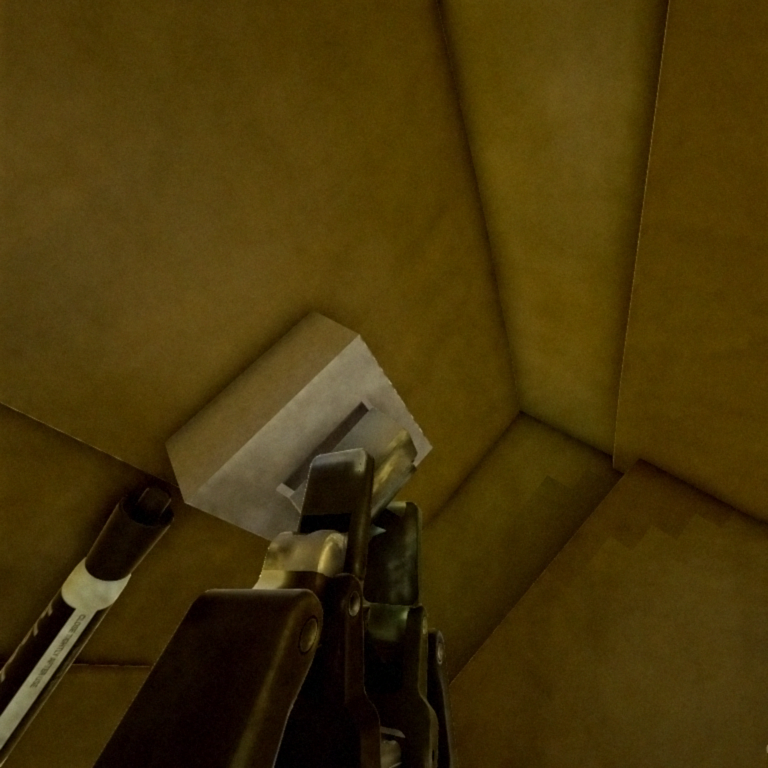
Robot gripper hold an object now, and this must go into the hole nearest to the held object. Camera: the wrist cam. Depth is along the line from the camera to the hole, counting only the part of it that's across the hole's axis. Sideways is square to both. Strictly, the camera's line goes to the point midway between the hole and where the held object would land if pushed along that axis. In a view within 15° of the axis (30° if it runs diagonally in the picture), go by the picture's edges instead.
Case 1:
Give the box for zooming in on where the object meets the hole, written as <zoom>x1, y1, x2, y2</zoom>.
<zoom>220, 290, 460, 530</zoom>
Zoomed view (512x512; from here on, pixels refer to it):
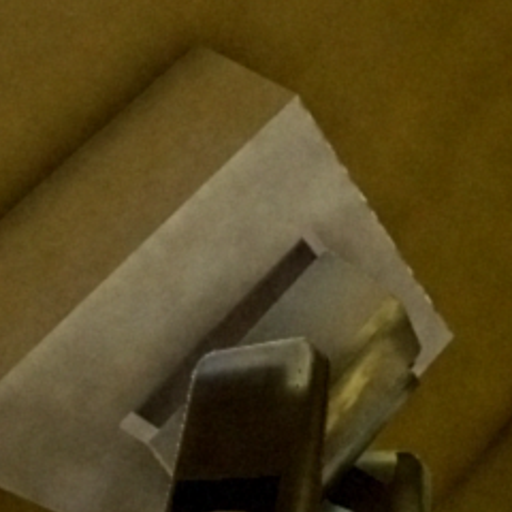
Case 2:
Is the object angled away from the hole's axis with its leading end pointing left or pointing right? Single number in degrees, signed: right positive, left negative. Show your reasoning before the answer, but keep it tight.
Leading end at x=293, y=392
10 mm back along its center line: x=327, y=423
If it were straight, that would be at x=325, y=424
The difference has a component of 2.1 px right
At about 5.81 px/mm, that's 2.1 / 5.81 = 0.4 mm
Its back end leans asin(0.4 / 10) = 2° that way, so its leading end points left
Final answer: -2
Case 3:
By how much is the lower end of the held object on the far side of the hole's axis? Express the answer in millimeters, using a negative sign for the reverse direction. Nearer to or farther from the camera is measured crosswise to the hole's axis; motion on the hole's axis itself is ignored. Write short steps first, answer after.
Leading end at x=293, y=392, hole at x=279, y=379
Gap along the axis ≈ 2.3 mm
Pushed straight in, it lands at x=286, y=384
Its miss has a component of 9.0 px to the far side
Scale that way ≈ 3.37 px/mm
Offset = 9.0 / 3.37 = 2.7 mm
Final answer: 2.7
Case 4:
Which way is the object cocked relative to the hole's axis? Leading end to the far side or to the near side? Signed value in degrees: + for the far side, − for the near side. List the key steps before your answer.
Leading end at x=293, y=392
10 mm back along its center line: x=327, y=423
If it were straight, that would be at x=325, y=424
The difference has a component of 0.7 px to the far side
At about 3.24 px/mm, that's 0.7 / 3.24 = 0.2 mm
Its back end leans asin(0.2 / 10) = 1° that way, so its leading end points to the near side
Final answer: -1
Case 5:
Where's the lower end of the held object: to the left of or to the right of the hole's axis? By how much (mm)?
0.2 mm right
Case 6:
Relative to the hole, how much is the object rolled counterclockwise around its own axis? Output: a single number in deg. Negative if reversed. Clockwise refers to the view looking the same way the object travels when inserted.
0
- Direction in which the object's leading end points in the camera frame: [-0.64, -0.38, 0.67]
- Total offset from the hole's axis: 2.7 mm
